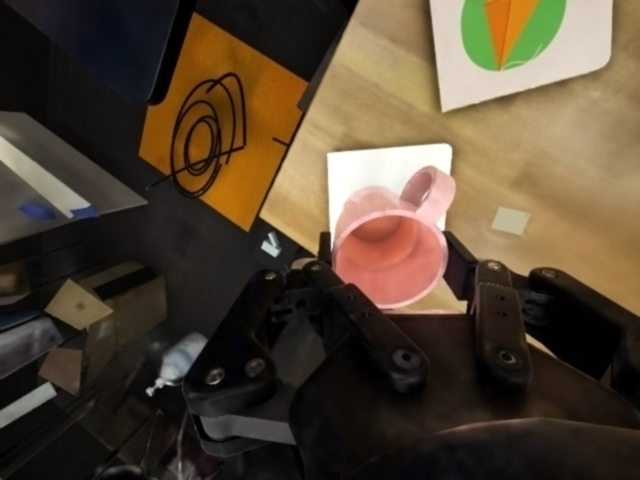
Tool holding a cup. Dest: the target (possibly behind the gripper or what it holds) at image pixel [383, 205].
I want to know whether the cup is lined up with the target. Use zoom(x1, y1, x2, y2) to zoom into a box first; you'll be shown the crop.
zoom(230, 100, 460, 330)
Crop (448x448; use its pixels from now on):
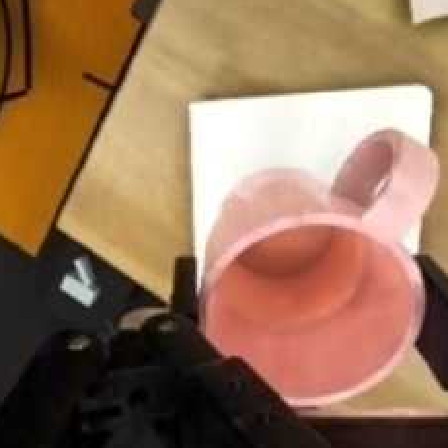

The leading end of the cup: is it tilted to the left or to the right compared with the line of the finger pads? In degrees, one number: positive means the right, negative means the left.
0

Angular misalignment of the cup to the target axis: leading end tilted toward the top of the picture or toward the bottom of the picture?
Up

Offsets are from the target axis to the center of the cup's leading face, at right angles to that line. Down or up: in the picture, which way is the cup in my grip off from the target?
down

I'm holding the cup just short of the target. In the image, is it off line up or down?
down

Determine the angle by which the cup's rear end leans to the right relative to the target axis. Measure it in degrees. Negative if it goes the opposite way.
+17

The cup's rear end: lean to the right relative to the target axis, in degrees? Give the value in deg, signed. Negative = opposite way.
+17
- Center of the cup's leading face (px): (277, 226)
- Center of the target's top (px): (299, 206)
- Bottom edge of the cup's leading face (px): (272, 280)
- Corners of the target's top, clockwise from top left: (184, 99), (434, 83), (416, 314), (196, 300)
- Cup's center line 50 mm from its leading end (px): (299, 291)
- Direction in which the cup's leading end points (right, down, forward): [0.03, -0.47, 0.88]
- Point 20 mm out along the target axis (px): (292, 216)

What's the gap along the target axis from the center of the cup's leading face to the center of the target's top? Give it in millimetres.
Can't tell exactly when looking along the axis: roughly 12 to 38 mm. A look from the side would help.
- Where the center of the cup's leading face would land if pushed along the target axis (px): (289, 208)
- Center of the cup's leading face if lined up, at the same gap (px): (288, 223)
